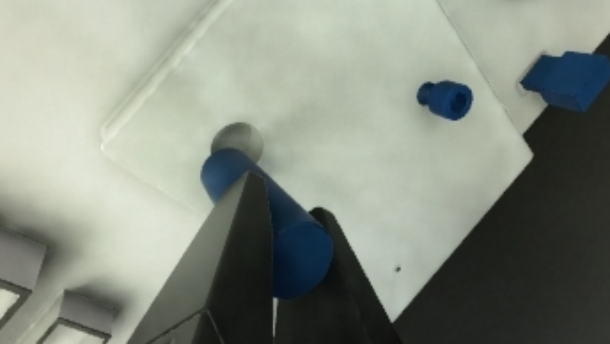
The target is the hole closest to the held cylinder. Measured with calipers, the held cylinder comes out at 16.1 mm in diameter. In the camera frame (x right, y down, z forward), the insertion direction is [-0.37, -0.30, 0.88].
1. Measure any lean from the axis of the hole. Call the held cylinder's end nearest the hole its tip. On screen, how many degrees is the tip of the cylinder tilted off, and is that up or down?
4°, down
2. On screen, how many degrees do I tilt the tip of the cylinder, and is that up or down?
4°, up
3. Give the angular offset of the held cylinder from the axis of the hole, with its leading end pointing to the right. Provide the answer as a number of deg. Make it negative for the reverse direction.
-3
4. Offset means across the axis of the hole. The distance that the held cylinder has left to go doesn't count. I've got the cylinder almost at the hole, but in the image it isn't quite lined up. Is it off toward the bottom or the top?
bottom
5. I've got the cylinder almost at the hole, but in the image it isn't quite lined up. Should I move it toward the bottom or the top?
top
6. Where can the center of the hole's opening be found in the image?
(238, 148)
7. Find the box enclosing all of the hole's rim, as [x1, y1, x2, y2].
[211, 122, 263, 173]
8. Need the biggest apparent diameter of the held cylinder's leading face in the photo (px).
54 px
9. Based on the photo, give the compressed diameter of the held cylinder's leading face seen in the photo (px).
47 px
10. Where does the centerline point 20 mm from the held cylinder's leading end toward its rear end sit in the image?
(247, 199)
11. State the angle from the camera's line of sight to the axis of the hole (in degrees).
26°
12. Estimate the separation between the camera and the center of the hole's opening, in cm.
11.5 cm
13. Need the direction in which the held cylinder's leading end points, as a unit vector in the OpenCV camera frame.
[-0.41, -0.23, 0.88]
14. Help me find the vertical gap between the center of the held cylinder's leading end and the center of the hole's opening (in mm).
2.8 mm
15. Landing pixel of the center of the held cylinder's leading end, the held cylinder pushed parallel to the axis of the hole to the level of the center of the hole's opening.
(224, 168)
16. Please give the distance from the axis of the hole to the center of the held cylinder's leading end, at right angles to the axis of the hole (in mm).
7.6 mm
